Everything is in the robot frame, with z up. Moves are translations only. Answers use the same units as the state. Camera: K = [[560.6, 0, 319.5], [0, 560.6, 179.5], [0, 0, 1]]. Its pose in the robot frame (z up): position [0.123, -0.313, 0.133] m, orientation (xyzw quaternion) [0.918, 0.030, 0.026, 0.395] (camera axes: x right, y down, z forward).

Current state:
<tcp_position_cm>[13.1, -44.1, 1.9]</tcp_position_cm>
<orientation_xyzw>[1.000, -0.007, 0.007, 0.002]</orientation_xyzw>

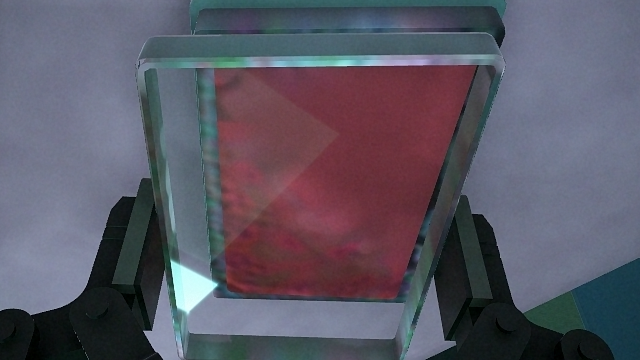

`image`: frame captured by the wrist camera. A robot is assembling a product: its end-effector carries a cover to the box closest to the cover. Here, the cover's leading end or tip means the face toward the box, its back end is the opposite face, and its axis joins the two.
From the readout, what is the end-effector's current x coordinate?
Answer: 13.1

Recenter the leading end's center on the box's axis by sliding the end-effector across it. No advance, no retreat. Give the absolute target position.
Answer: [13.8, -44.2, 1.9]

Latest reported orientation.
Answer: [1.000, -0.007, 0.007, 0.002]
